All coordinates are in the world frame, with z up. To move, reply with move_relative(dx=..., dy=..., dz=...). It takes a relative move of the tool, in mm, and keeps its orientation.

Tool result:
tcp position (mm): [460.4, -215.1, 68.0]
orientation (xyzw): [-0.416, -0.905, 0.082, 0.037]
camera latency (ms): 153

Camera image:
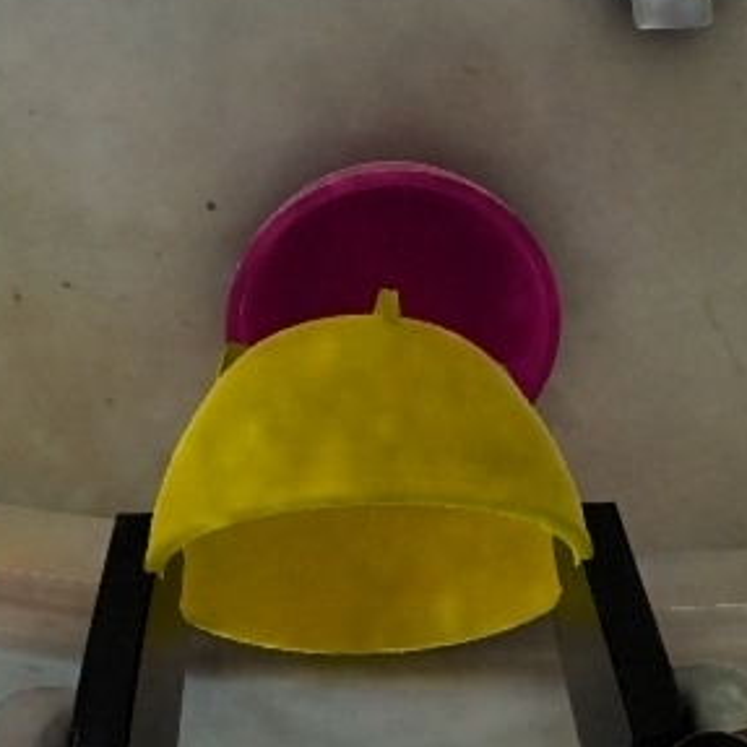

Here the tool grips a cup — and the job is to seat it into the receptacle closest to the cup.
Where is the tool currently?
[460.4, -215.1, 68.0]
